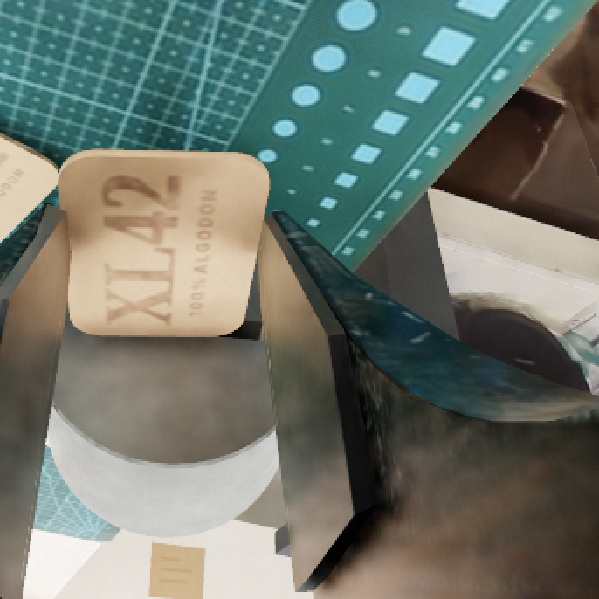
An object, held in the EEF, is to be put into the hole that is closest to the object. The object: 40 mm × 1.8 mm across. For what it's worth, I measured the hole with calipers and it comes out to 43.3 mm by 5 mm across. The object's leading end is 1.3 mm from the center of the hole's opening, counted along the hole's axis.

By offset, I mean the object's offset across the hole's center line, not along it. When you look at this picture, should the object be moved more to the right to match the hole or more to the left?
right
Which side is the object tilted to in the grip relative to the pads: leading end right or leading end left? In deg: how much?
1° left
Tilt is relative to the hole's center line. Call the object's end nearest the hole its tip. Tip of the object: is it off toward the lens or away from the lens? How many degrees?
Toward the lens, 2°
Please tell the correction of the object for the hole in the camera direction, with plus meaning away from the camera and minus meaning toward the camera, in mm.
+4 mm
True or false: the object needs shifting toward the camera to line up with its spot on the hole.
False
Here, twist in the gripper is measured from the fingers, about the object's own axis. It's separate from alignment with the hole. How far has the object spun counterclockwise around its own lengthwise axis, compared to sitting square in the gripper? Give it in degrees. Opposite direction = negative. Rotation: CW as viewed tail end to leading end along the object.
1
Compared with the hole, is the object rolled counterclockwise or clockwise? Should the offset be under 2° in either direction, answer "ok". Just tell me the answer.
Counterclockwise
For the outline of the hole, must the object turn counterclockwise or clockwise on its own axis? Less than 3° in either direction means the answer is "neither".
Clockwise
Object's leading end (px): [156, 332]
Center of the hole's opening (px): [174, 323]
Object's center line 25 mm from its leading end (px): [160, 268]
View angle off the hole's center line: 31°
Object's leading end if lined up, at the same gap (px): [174, 320]
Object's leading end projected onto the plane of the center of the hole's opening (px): [156, 335]
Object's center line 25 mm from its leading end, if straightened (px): [159, 271]
